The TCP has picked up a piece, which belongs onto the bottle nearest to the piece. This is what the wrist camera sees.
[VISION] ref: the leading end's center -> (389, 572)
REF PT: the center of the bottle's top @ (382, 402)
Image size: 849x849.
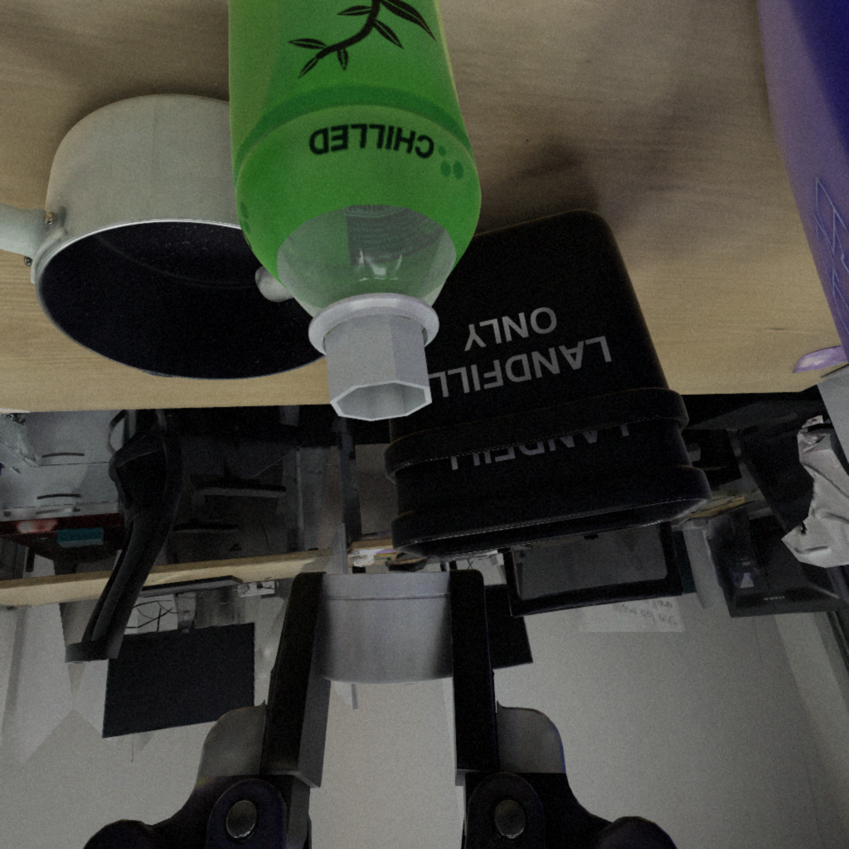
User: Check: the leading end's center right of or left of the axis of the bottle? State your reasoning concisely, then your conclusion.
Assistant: Leading end at (389, 572), bottle at (382, 402)
Gap along the axis ≈ 38.3 mm
Pushed straight on, it lands at (373, 414)
Its miss has a component of 10.3 px left
Scale that way ≈ 4.13 px/mm
Offset = 10.3 / 4.13 = 2.5 mm
Answer: Left
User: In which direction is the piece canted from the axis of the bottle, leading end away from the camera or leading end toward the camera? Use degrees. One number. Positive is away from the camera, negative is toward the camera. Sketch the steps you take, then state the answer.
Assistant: If it were straight, the piece would be seen about 86° from end-on
It's seen about 89° from end-on
Its tail end leans 89 - 86 = 3° away from the camera, so its leading end points toward the camera
Answer: -3
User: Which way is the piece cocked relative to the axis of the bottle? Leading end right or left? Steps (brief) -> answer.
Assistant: Leading end at (389, 572)
20 mm back along its center line: (389, 668)
If it were straight, that would be at (399, 668)
The difference has a component of 9.9 px left
At about 4.7 px/mm, that's 9.9 / 4.7 = 2.1 mm
Its tail end leans asin(2.1 / 20) = 6° that way, so its leading end points right
Answer: Right
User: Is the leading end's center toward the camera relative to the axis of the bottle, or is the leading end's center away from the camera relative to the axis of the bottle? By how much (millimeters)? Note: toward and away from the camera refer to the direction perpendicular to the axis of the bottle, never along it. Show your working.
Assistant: Leading end at (389, 572), bottle at (382, 402)
Gap along the axis ≈ 38.3 mm
Pushed straight on, it lands at (373, 414)
Its miss has a component of 10.8 px away from the camera
Scale that way ≈ 1.51 px/mm
Offset = 10.8 / 1.51 = 7.2 mm
Answer: Away, 7.2 mm
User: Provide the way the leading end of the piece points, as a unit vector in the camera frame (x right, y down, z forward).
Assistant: [-0.02, -0.96, 0.27]
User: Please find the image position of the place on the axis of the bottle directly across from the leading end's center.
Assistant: (400, 568)
